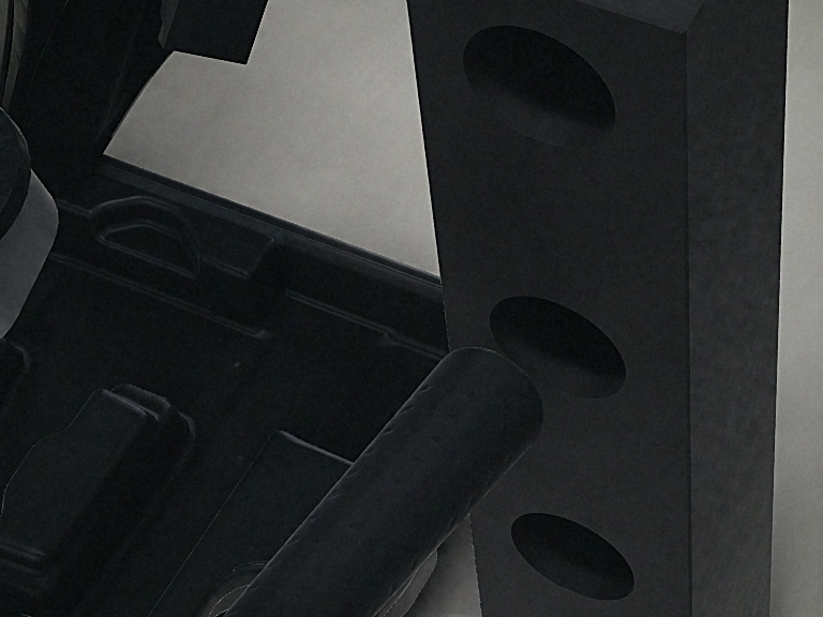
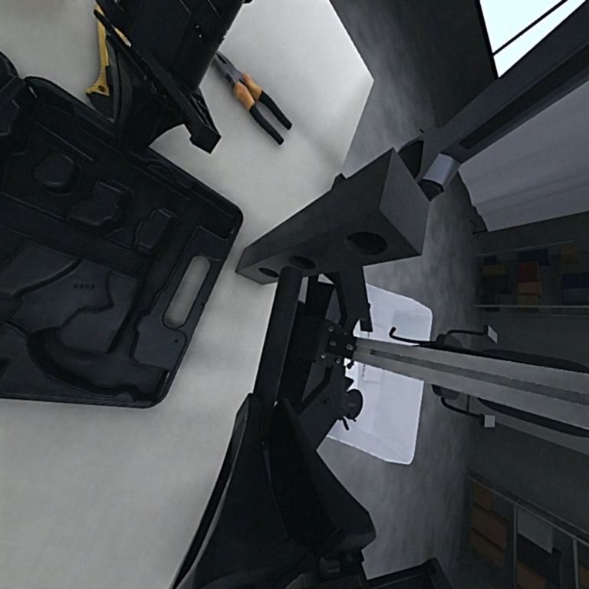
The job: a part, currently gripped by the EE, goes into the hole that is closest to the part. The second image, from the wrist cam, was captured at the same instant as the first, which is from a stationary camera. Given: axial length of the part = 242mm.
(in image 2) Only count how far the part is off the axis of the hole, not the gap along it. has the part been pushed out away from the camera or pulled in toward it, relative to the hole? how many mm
pulled in toward the camera, 2 mm
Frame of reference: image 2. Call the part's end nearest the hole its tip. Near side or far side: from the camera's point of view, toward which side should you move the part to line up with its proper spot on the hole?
Far side
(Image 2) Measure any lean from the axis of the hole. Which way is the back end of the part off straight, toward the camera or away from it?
Toward the camera, by 14°.
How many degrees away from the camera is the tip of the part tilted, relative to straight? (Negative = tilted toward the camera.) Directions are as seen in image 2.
14°
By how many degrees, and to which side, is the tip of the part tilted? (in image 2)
5° to the left
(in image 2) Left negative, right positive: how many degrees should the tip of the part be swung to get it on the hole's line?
5°
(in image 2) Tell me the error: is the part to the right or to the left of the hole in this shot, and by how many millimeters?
To the left, 6 millimeters
